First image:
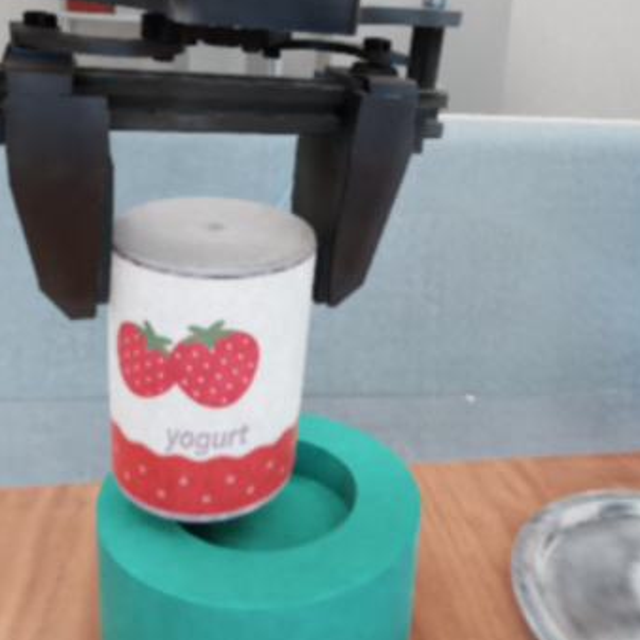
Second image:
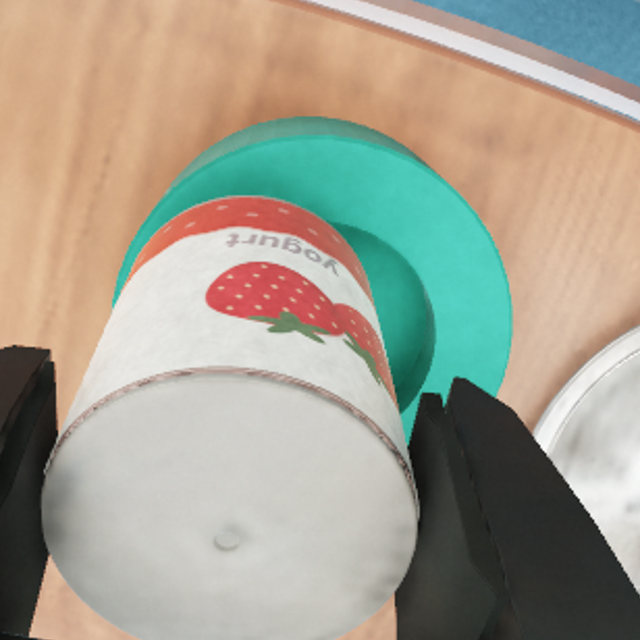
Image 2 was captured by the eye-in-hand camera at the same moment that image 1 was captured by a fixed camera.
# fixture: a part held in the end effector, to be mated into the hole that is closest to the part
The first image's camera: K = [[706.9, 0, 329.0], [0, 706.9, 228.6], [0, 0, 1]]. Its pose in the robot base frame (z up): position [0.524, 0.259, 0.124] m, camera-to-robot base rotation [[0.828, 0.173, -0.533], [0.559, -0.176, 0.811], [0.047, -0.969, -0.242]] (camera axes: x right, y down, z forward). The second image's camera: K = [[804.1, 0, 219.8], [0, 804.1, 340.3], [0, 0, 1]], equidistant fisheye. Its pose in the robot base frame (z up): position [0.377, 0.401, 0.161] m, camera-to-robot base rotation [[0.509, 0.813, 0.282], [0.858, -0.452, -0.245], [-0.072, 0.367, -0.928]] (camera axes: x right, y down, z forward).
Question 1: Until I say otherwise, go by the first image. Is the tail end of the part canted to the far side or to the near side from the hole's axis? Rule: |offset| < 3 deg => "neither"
Near side
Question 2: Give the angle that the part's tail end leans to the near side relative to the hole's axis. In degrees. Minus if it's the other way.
6
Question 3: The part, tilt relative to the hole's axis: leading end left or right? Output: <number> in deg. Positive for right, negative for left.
-2
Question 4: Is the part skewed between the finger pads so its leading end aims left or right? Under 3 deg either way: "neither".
neither
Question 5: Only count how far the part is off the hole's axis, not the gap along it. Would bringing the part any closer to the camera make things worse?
No
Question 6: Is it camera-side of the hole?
No.
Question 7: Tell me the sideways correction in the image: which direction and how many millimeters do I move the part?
Right, 14.0 mm
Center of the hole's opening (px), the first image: [261, 486]
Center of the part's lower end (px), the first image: [204, 458]
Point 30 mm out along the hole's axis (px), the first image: [264, 373]
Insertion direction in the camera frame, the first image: [-0.05, 0.97, 0.24]
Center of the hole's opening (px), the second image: [313, 341]
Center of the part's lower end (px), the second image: [248, 310]
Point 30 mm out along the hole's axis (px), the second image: [320, 413]
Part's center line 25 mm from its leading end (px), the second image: [241, 383]
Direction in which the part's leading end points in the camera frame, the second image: [0.07, -0.47, 0.88]
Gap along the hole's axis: 5.7 mm
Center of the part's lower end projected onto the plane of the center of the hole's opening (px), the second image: [249, 300]
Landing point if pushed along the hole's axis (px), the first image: [204, 478]
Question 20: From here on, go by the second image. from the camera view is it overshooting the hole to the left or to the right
to the left
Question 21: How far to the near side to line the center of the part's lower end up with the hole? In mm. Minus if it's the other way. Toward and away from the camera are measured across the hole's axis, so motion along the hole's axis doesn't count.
-8.3
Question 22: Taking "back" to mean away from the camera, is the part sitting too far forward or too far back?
too far forward
